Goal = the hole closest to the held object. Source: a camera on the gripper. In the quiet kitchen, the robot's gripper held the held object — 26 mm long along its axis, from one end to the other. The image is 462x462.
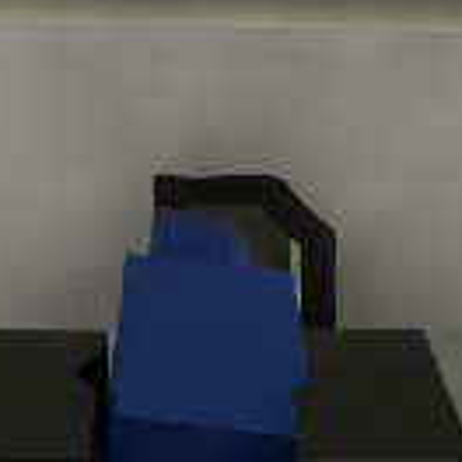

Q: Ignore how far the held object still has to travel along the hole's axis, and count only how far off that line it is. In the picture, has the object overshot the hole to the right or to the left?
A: It has overshot to the left.

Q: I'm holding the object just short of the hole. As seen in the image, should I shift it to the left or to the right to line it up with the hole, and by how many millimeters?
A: To the right, 4.3 mm

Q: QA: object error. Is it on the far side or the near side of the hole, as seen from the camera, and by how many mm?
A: Near side, 3.9 mm

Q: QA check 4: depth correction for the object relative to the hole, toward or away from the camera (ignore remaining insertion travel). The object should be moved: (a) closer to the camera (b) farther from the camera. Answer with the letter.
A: b

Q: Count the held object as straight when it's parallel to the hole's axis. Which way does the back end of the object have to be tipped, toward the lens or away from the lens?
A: Toward the lens

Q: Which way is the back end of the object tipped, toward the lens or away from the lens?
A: Away from the lens
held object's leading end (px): [190, 307]
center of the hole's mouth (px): [242, 312]
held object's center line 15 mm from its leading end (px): [191, 449]
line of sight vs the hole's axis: 27 degrees
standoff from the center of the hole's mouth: 6.9 mm
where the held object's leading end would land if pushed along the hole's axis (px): [191, 267]
